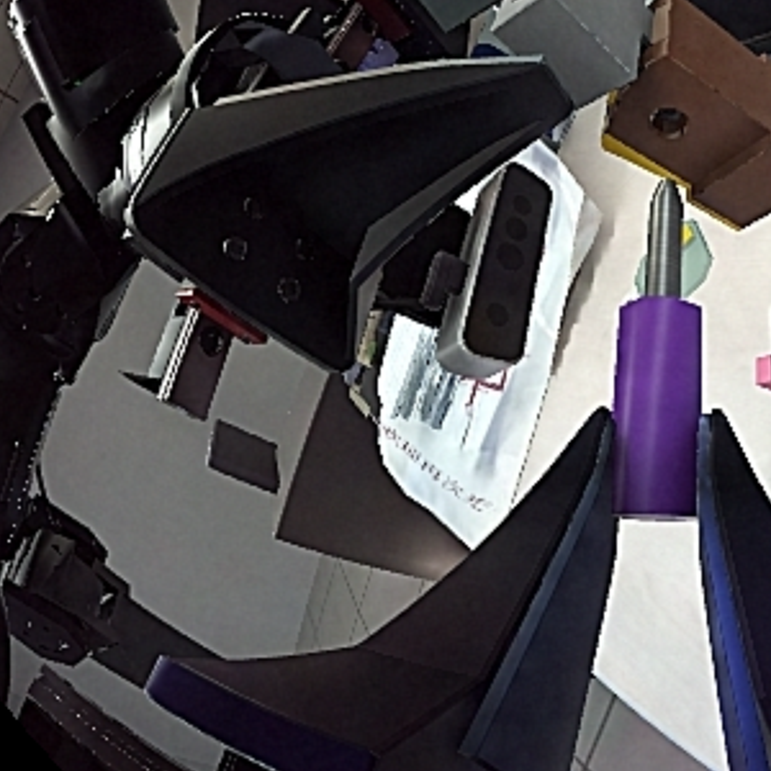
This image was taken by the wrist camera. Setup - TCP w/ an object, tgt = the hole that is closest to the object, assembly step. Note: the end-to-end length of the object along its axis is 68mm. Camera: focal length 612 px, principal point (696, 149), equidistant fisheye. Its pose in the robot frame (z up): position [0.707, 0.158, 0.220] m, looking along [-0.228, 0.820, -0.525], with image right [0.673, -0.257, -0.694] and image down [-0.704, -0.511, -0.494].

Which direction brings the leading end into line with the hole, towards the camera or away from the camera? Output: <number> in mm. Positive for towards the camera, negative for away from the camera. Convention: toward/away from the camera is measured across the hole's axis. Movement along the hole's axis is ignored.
7
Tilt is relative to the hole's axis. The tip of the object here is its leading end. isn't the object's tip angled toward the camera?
yes
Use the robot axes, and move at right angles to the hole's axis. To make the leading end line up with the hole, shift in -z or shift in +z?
+z
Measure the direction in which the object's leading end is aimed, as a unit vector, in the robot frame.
[0.41, 0.91, 0.05]
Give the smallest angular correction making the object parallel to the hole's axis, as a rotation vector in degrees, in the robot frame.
[-2, 1, 3]
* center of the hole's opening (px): (668, 123)
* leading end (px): (667, 182)
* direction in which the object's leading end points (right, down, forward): [0.01, -0.78, 0.63]
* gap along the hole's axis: 11 mm
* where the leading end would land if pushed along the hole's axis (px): (669, 144)
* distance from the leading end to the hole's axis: 7 mm
